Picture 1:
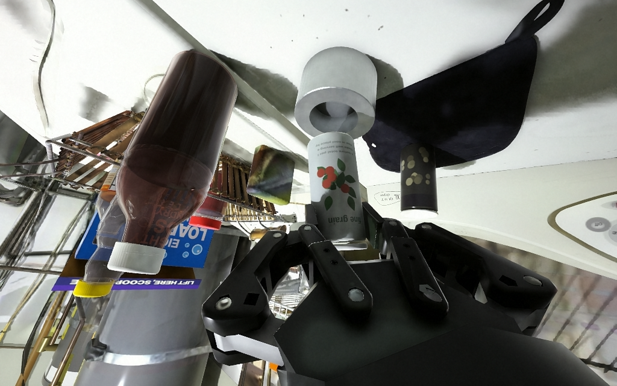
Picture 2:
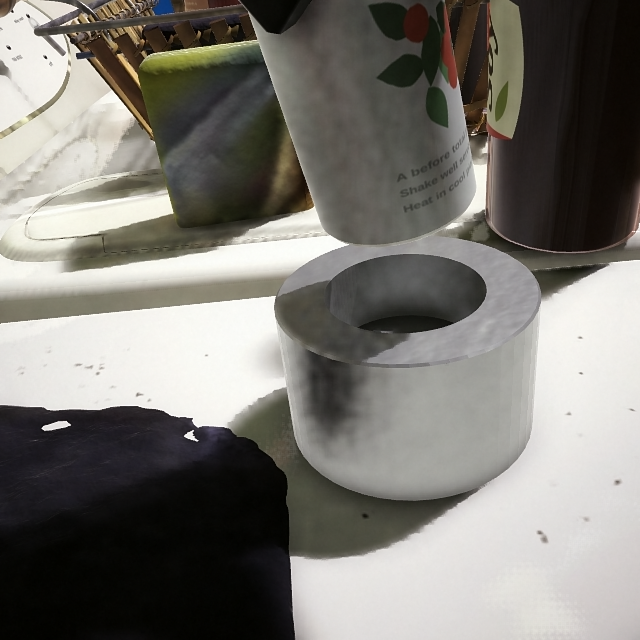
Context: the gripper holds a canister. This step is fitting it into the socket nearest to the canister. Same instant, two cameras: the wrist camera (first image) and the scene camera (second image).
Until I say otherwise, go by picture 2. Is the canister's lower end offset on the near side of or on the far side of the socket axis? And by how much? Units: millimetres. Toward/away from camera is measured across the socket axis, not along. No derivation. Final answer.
0.0 mm
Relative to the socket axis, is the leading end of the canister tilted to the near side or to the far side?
Far side
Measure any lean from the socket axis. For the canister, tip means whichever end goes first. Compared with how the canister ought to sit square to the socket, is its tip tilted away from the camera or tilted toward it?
Away from the camera
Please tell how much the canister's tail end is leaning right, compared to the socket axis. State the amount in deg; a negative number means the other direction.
-10
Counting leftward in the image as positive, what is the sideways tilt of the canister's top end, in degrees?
10°
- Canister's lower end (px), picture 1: (330, 143)
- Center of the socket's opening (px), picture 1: (333, 119)
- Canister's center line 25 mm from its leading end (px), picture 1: (332, 169)
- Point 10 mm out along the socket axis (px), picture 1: (332, 128)
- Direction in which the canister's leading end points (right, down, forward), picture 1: [-0.04, -0.97, 0.25]
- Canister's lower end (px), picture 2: (397, 206)
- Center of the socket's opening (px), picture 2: (403, 289)
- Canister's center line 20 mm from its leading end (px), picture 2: (380, 136)
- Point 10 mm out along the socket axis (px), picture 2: (402, 257)
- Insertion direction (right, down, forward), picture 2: [0.11, 0.85, 0.51]
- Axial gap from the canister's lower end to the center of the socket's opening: 25.1 mm
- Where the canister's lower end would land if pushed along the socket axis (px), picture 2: (402, 289)
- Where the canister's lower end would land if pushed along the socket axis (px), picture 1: (333, 120)
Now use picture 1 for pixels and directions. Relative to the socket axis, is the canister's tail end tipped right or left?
Right
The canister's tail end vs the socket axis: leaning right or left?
Right
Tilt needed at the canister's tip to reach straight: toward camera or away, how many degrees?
Away, 4°
